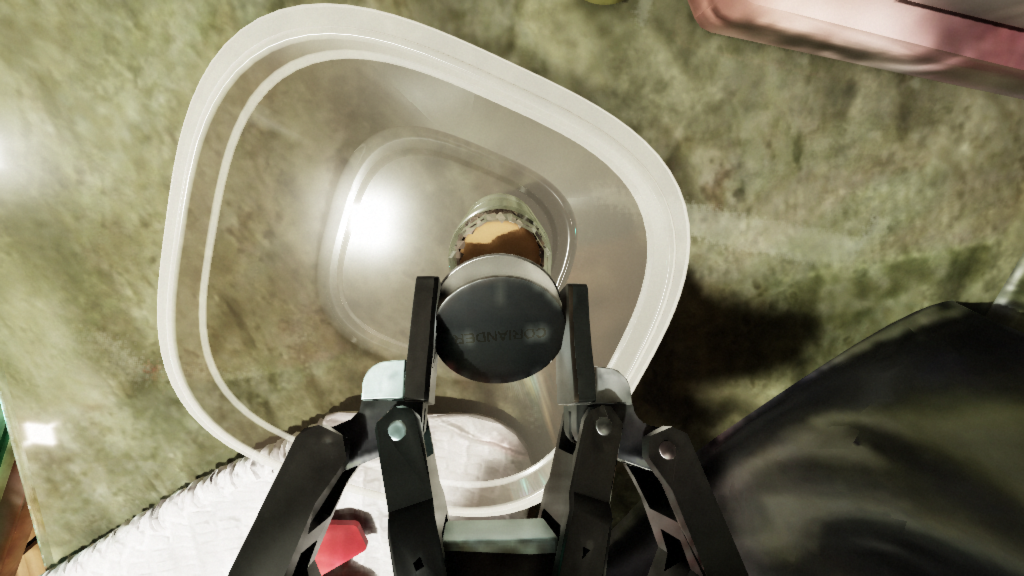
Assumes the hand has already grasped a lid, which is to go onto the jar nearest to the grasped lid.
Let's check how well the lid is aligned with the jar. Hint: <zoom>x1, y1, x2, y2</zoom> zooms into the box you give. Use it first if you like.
<zoom>380, 160, 620, 400</zoom>
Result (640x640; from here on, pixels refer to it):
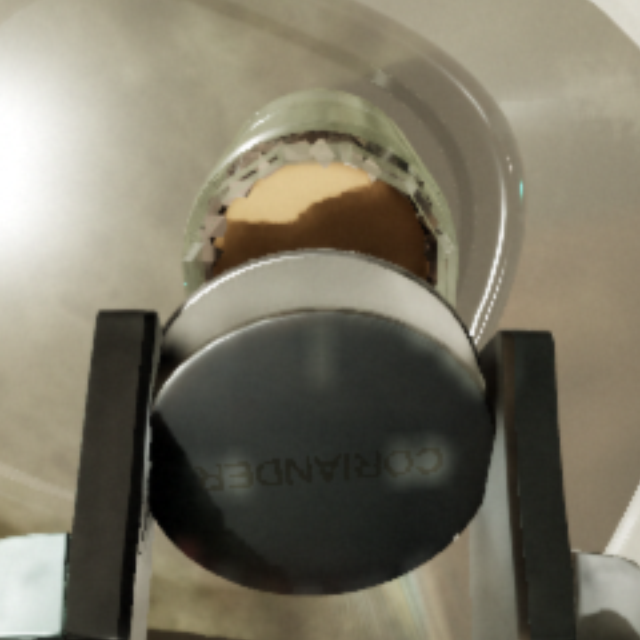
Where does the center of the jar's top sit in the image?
(321, 289)
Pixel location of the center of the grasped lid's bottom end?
(313, 399)
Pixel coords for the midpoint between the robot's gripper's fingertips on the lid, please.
(318, 331)
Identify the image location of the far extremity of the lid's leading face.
(312, 530)
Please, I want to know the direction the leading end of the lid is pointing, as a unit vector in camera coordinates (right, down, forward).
[-0.08, -0.51, 0.86]
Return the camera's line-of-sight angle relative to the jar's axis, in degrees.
15.1 degrees
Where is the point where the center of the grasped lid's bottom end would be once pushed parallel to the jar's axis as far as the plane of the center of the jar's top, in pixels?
(314, 379)
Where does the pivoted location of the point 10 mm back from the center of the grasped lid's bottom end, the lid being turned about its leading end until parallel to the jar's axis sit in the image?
(313, 429)
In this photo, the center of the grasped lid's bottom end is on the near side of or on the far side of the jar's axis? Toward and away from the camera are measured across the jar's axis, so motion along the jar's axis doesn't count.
far side
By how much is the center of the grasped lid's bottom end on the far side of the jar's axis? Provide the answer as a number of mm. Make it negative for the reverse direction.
13
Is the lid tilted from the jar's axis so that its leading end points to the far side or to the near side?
near side
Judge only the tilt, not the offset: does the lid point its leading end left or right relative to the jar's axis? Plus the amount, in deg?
left, 2.8 degrees
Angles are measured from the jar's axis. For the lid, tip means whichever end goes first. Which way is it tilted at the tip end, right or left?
left
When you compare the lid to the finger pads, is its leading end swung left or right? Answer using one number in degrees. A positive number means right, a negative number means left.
0.0
